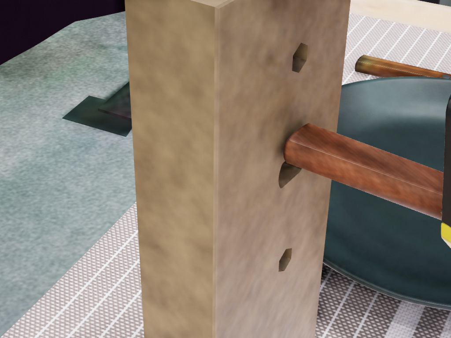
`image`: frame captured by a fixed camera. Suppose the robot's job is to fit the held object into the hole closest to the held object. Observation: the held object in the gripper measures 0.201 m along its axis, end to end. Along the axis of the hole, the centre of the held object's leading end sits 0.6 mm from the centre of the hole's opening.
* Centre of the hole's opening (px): (291, 167)
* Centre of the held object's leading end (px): (291, 140)
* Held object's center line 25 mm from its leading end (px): (359, 164)
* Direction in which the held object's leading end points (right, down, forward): [-0.82, -0.33, 0.46]
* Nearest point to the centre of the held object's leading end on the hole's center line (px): (293, 167)
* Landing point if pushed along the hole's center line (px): (290, 139)

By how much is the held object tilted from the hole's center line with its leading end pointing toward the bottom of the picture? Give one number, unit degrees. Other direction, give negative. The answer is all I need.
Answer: 0

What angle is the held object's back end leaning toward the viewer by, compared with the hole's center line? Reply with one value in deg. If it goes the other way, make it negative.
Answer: 0

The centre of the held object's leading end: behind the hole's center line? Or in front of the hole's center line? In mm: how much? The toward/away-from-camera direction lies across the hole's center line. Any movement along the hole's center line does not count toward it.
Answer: 9 mm in front

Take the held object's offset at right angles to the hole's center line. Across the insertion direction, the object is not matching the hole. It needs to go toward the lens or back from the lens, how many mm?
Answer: Back from the lens, 9 mm.

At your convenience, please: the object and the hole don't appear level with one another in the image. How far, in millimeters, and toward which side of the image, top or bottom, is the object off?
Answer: Toward the top, 8 mm

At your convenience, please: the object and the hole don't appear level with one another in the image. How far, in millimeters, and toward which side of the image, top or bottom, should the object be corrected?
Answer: Toward the bottom, 8 mm
